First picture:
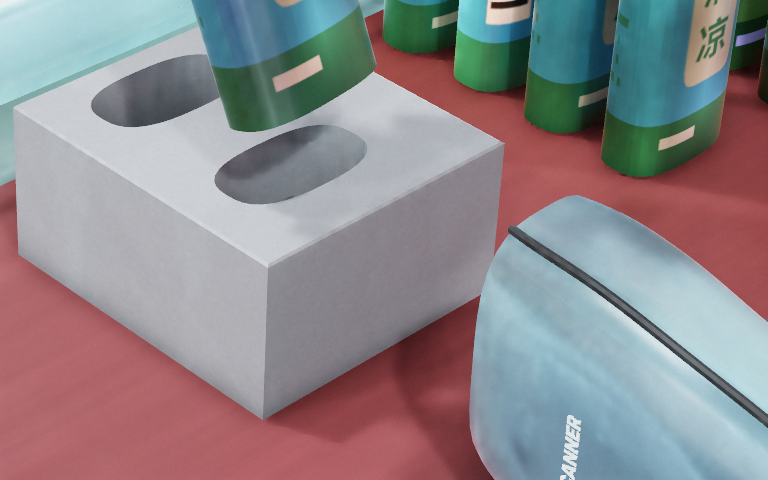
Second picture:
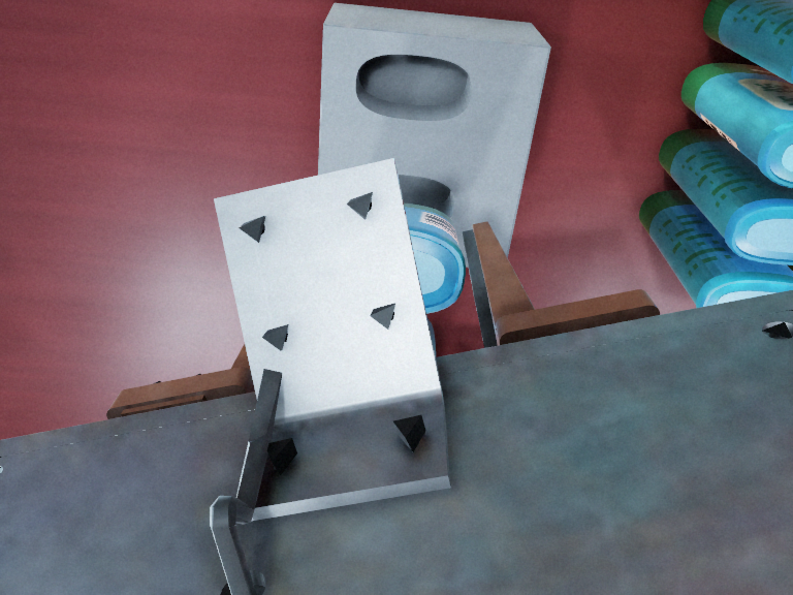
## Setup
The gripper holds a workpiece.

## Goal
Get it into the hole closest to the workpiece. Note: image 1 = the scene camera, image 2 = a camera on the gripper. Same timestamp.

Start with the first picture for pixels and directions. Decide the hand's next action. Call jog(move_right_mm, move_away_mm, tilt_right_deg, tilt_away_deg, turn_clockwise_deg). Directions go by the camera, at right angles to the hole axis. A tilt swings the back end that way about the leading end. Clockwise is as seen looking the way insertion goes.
jog(-2.0, 1.9, 17, -10, 0)
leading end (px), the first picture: x=303, y=94
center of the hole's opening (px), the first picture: x=291, y=163
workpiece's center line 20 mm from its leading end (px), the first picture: x=279, y=11
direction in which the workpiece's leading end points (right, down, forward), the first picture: [0.25, 0.88, 0.40]
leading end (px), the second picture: x=401, y=232
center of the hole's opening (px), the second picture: x=401, y=202
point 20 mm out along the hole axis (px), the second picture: x=401, y=225
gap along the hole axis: 19.7 mm
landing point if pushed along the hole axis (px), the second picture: x=401, y=209
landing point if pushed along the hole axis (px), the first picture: x=300, y=168
